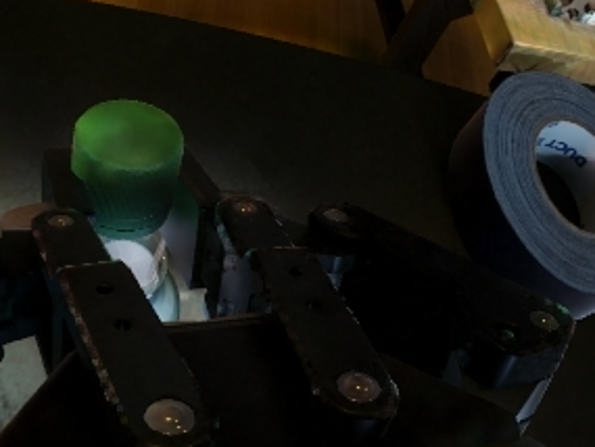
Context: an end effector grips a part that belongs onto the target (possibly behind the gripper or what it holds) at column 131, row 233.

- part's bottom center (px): (120,201)
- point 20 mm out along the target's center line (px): (137,202)
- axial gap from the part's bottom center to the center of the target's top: 0.0193 m
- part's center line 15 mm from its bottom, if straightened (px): (124,172)
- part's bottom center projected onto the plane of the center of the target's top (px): (115,232)
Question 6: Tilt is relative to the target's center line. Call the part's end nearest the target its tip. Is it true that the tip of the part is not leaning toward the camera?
No
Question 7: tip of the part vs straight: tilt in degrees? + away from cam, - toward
-16.6°
